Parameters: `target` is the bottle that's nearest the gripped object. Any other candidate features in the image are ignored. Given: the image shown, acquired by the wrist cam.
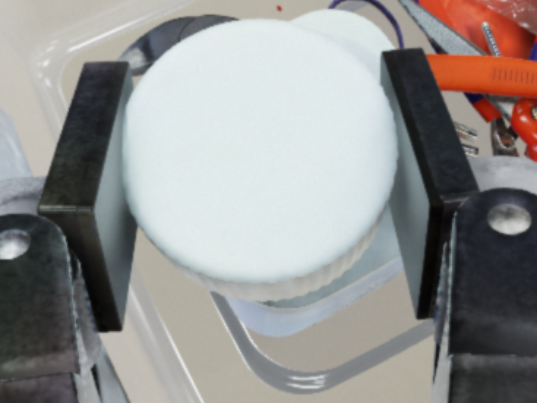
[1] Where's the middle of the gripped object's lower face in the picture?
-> x=263, y=179

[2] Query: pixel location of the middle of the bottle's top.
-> x=321, y=101

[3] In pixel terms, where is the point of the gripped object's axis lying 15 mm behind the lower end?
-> x=257, y=153

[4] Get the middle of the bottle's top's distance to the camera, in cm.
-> 14.0 cm

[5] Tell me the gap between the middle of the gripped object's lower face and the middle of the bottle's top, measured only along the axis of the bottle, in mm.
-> 7

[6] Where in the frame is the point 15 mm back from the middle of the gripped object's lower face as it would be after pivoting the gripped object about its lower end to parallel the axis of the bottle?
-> x=264, y=151

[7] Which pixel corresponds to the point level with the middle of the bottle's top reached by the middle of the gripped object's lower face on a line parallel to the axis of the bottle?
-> x=263, y=191

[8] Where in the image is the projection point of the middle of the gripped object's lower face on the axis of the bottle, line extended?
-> x=324, y=86

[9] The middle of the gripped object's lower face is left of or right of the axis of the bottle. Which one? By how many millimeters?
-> 8 mm left

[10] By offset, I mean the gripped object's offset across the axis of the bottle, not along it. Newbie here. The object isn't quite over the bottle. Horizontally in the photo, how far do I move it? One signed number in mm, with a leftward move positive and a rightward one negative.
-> -8 mm

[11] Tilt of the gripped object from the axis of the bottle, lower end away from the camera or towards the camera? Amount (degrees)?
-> 1° away

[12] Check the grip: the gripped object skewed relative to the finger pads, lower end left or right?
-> Right

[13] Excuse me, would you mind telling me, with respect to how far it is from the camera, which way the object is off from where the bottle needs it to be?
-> Too near the camera

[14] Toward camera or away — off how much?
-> 18 mm toward the camera.

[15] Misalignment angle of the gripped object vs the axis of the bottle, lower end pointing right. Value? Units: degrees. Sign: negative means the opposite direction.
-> 4
